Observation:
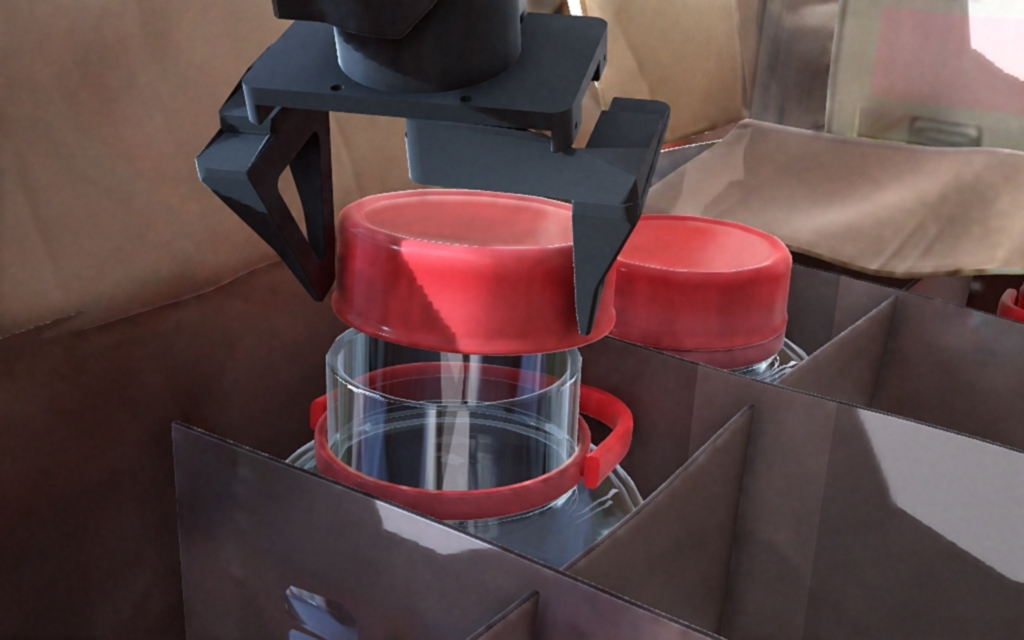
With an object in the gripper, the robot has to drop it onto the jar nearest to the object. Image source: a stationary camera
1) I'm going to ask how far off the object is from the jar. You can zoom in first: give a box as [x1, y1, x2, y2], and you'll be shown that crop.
[260, 110, 760, 610]
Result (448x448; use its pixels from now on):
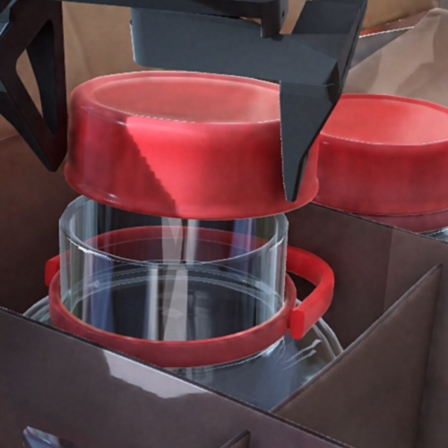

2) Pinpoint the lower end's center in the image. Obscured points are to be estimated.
(191, 178)

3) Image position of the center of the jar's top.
(174, 217)

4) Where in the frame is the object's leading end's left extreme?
(64, 171)

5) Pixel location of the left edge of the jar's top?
(60, 215)

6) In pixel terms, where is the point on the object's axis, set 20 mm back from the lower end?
(194, 133)

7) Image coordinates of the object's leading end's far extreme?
(191, 145)

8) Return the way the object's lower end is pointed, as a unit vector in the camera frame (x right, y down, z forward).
[-0.07, 0.95, 0.30]

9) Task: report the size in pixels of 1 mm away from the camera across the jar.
0.9

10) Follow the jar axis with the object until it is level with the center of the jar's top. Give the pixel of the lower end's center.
(191, 210)

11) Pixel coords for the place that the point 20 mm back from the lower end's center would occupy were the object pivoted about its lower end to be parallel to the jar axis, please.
(193, 134)

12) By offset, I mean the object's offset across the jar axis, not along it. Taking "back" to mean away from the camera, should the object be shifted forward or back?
forward

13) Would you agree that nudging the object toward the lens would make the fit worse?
No

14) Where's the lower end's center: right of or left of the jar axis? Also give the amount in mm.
Right, 7 mm

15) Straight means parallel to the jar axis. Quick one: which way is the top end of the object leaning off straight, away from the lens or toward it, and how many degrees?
Away from the lens, 3.2°

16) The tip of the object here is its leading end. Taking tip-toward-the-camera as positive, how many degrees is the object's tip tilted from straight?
3.2 degrees

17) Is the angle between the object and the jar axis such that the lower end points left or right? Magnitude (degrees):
Left, 2.1°

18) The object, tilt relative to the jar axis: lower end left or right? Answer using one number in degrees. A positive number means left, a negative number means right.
2.1
